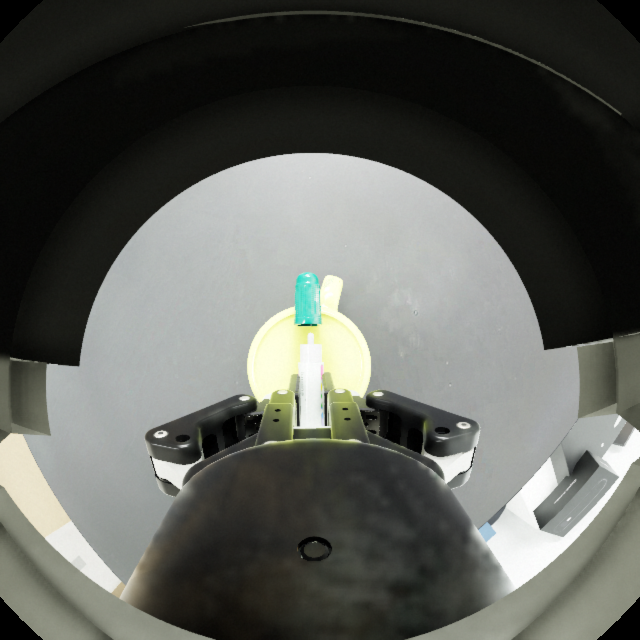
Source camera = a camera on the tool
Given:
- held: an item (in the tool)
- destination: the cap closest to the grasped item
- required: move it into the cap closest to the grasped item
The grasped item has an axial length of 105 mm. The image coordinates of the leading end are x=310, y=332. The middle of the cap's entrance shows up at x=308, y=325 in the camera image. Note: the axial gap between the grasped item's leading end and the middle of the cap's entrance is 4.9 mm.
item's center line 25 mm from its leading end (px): x=311, y=372
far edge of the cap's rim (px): x=308, y=326
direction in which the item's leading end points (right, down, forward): [-0.02, -0.99, 0.11]
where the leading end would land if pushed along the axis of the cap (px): x=310, y=324
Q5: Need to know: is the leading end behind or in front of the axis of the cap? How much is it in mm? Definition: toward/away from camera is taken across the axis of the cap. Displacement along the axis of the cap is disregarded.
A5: Can't tell exactly from this view: somewhere between 21 mm in front and 7 mm behind. I'd look again from closer, or from another side.
